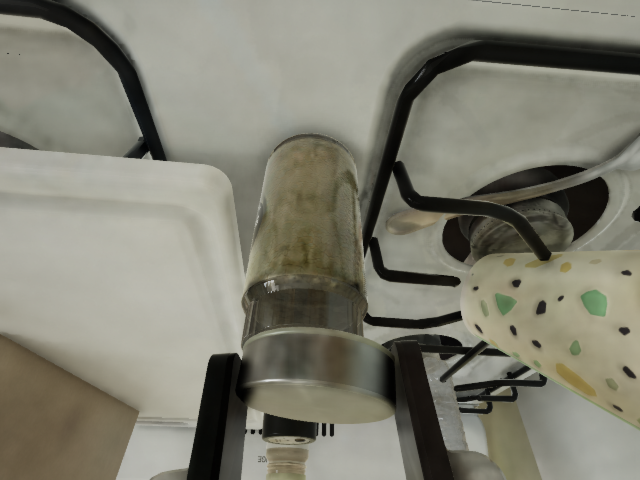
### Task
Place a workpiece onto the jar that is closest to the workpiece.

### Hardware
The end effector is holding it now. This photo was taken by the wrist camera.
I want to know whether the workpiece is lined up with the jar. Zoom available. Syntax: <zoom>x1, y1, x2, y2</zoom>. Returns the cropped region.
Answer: <zoom>150, 160, 470, 480</zoom>
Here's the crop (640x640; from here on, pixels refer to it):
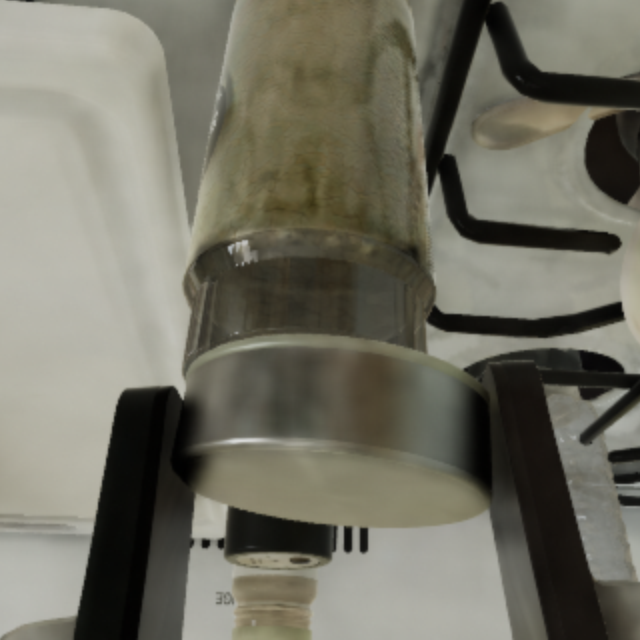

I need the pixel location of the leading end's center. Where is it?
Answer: [337, 396]

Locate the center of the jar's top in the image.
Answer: [305, 383]

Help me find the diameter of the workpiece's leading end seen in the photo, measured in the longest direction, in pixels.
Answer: 306

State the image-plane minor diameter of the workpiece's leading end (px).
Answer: 107

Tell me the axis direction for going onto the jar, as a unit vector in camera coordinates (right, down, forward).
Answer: [0.01, -0.77, 0.64]

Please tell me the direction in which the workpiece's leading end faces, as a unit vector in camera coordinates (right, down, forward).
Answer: [0.09, -0.78, 0.62]

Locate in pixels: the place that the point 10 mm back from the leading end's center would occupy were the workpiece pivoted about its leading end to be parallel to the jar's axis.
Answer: [336, 466]

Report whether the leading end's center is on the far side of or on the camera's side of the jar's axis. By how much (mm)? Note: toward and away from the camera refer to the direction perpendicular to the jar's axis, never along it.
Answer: 2.9 mm to the camera's side

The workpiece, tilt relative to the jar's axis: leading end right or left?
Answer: Right

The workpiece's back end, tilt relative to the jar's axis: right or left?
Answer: Left

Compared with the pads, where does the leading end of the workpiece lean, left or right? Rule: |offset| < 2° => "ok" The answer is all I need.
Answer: Right

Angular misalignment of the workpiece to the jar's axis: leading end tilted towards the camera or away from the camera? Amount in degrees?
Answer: 1° towards
